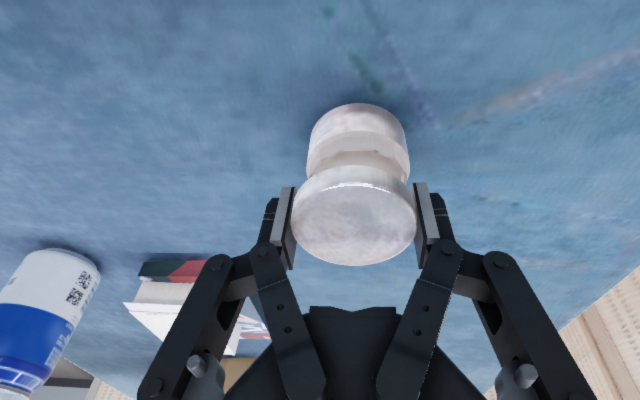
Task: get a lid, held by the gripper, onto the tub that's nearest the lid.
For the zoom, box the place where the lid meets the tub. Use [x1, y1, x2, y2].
[260, 90, 440, 270]
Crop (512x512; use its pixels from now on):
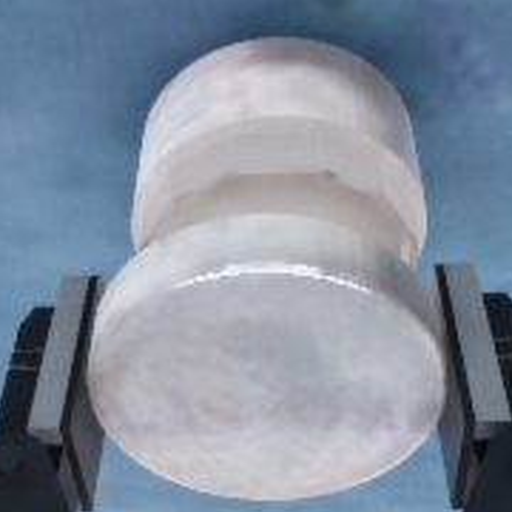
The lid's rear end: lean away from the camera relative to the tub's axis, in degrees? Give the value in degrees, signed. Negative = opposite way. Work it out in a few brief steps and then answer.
Leading end at (264, 342)
10 mm back along its center line: (264, 387)
If it were straight, that would be at (264, 389)
The difference has a component of 2.2 px toward the camera
At about 3.74 px/mm, that's 2.2 / 3.74 = 0.6 mm
Its rear end leans asin(0.6 / 10) = 3° that way, so its leading end points away from the camera
Final answer: -3
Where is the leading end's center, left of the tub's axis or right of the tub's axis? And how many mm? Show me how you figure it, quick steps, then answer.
Leading end at (264, 342), tub at (277, 271)
Gap along the axis ≈ 20.0 mm
Pushed straight on, it lands at (264, 260)
Its miss has a component of 13.0 px left
Scale that way ≈ 5.42 px/mm
Offset = 13.0 / 5.42 = 2.4 mm
Final answer: left, 2.4 mm
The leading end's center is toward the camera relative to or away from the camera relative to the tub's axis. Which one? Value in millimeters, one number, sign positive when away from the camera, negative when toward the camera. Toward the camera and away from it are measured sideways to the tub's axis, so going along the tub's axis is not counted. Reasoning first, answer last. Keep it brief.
Leading end at (264, 342), tub at (277, 271)
Gap along the axis ≈ 20.0 mm
Pushed straight on, it lands at (264, 260)
Its miss has a component of 12.1 px toward the camera
Scale that way ≈ 3.8 px/mm
Offset = 12.1 / 3.8 = 3.2 mm
Final answer: -3.2
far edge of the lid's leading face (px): (266, 448)
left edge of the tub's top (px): (138, 273)
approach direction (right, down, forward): [0.06, -0.74, 0.67]
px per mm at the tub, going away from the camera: 3.8
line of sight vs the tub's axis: 46°
